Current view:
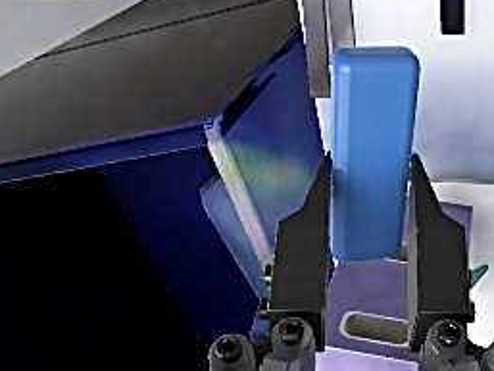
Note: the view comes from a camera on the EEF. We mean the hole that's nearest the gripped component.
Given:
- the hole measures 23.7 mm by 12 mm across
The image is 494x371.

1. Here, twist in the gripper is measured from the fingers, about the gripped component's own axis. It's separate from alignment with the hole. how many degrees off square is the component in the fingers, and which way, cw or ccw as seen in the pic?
13° ccw
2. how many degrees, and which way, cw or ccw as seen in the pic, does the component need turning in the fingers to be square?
13° cw
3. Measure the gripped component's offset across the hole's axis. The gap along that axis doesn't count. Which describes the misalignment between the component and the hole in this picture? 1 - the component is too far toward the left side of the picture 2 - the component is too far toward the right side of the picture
1
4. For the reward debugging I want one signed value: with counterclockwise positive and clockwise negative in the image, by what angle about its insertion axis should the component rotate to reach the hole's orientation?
-24°
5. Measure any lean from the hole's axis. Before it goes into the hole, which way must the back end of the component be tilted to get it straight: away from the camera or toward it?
The back end must be tilted 2° away from the camera.
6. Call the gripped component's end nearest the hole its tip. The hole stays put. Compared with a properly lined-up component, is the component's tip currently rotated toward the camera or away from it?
The tip is rotated 2° away from the camera.
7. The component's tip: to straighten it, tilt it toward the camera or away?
Toward, by 2°.
